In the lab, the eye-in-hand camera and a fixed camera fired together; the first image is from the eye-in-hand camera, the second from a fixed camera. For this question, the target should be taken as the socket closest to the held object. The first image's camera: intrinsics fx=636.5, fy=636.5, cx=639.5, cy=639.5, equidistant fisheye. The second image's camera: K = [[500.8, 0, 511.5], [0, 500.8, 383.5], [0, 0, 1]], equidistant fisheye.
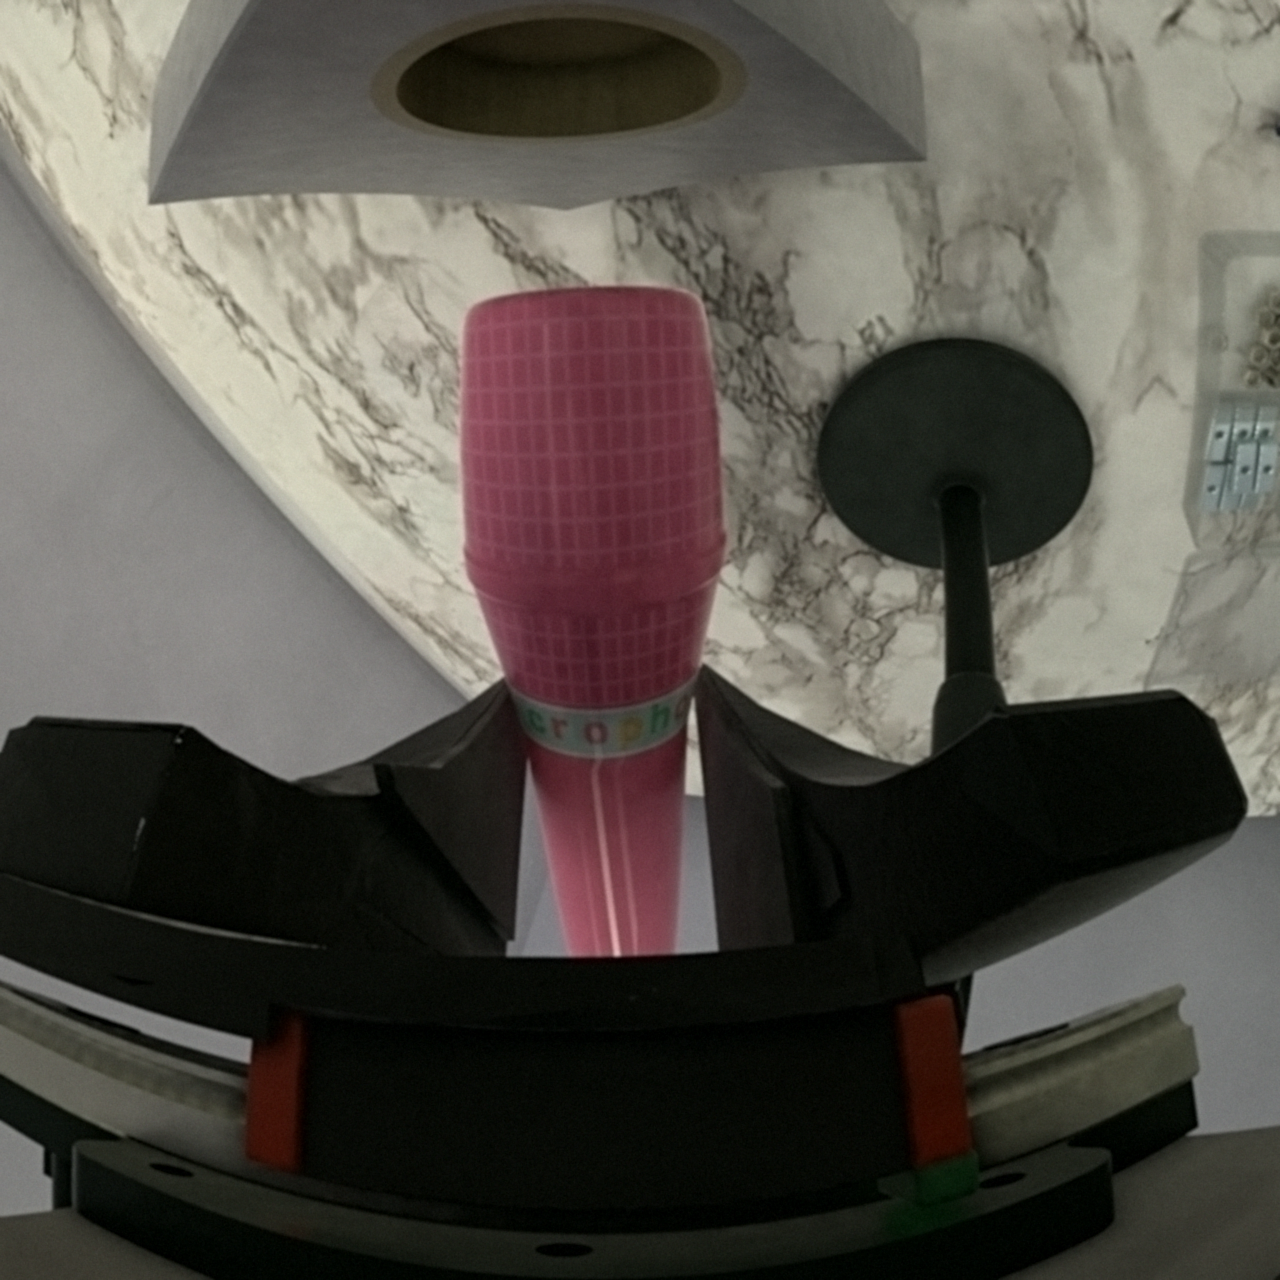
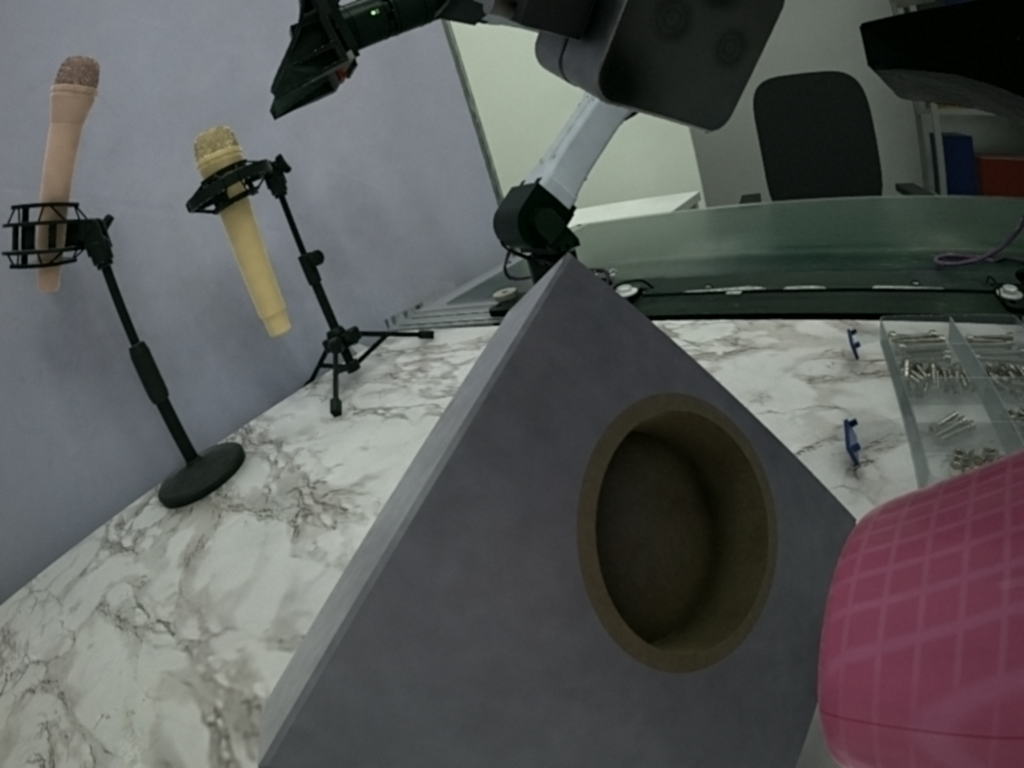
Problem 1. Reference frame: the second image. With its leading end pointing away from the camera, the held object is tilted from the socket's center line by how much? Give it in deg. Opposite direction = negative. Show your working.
If it were straight, the held object would be seen about 66° from end-on
It's seen about 67° from end-on
Its rear end leans 67 - 66 = 1° further from the camera, so its leading end points nearer to the camera
Answer: -1
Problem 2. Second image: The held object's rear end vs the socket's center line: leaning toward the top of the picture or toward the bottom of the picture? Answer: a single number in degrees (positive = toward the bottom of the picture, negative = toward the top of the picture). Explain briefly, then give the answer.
Leading end at (871, 638)
10 mm back along its center line: (933, 636)
If it were straight, that would be at (932, 635)
The difference has a component of 1.3 px toward the bottom of the picture
At about 7.11 px/mm, that's 1.3 / 7.11 = 0.2 mm
Its rear end leans asin(0.2 / 10) = 1° that way, so its leading end points toward the top of the picture
Answer: 1
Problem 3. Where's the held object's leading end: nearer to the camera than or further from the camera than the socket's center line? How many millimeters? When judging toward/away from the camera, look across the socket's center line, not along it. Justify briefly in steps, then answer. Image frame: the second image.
The second image: leading end at (871, 638), socket at (696, 530)
The first image: leading end at (583, 293), socket at (559, 89)
Let g be the gap along the axis, d the offset away from the second image's camera, and s the offset downward in the second image
s ≈ 19.4 mm
In the second image it looks 25.6 mm out along the axis: 0.72 g + 0.68 d - 0.1 s = 25.6
In the first image it looks 3.6 mm across the axis (right is positive): 0.95 d - 0.31 s = 3.6
Solving: g = 28.7 mm, d = 10.1 mm
Answer: further, 10.1 mm
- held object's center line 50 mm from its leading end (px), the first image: (596, 570)
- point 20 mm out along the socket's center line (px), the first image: (560, 219)
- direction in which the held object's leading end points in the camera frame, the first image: [-0.03, -0.89, -0.46]
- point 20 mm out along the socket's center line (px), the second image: (791, 515)
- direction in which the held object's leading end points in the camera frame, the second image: [-0.45, 0.29, 0.85]
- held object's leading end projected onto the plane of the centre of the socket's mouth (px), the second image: (730, 636)
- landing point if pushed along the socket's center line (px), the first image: (580, 136)
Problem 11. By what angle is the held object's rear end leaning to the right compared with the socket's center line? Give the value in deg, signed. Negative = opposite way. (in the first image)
1
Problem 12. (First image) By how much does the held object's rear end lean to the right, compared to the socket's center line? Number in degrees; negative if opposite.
1
